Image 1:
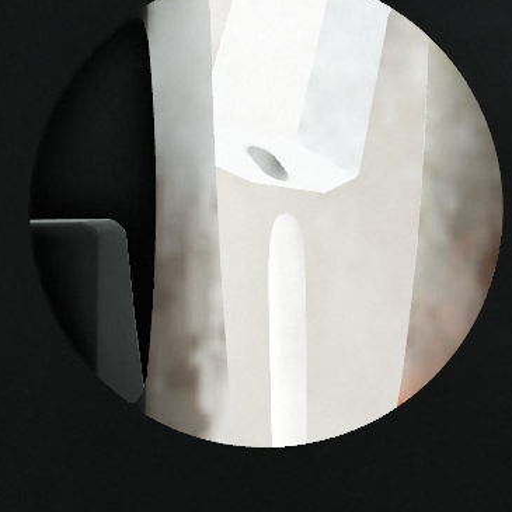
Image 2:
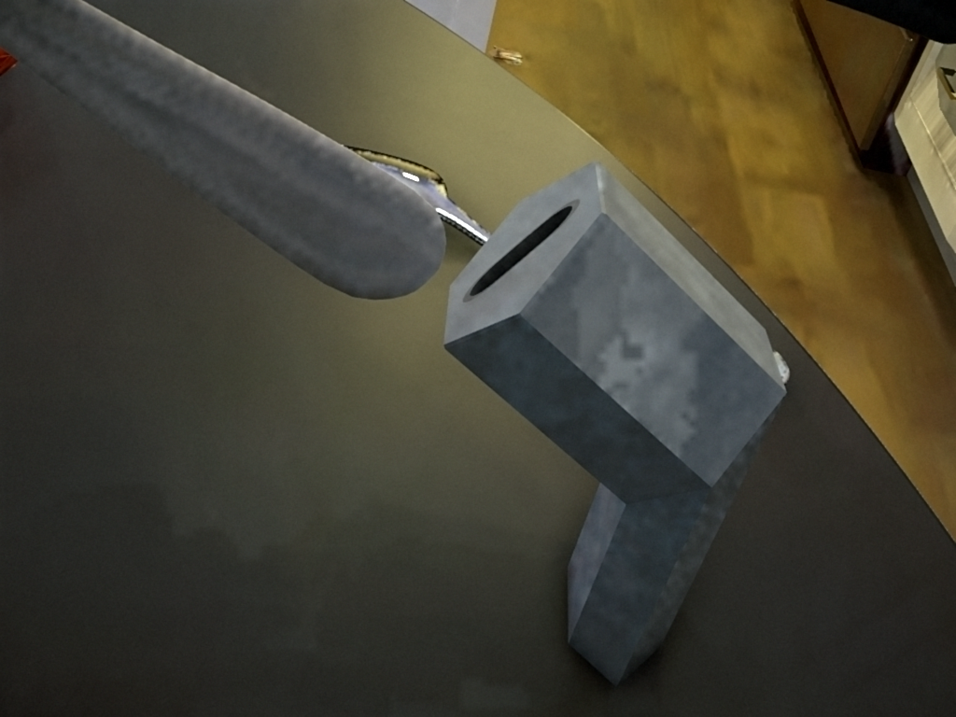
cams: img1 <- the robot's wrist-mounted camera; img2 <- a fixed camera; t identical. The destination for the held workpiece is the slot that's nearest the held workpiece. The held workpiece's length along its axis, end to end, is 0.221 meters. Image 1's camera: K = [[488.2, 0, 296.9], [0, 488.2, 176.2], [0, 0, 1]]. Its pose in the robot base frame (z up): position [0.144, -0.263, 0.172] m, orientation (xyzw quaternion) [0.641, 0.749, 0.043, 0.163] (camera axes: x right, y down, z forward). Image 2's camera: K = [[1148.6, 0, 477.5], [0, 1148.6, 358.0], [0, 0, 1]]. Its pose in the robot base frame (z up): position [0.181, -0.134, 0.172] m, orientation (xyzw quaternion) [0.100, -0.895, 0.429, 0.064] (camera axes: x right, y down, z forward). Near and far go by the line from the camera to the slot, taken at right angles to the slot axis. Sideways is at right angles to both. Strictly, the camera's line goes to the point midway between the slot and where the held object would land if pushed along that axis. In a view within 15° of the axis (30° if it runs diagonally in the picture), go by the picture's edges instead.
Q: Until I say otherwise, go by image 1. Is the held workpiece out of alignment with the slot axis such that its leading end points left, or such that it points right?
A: Left

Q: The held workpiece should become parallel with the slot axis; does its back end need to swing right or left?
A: Left

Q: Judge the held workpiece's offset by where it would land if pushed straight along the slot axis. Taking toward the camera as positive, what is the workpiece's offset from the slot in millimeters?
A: -10.7 mm

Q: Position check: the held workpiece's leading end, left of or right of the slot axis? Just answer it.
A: Right

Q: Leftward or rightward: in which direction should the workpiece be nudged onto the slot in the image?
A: Leftward
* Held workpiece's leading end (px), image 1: (287, 214)
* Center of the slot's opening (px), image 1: (269, 165)
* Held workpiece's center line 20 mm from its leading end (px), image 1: (288, 304)
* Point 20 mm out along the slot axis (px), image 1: (247, 258)
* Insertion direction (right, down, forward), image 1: [0.21, -0.94, 0.27]
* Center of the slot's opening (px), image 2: (519, 251)
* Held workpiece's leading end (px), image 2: (429, 277)
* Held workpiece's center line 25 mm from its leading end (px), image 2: (298, 193)
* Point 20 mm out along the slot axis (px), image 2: (426, 165)
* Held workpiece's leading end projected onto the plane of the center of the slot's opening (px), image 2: (463, 307)
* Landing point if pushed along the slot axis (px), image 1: (294, 183)
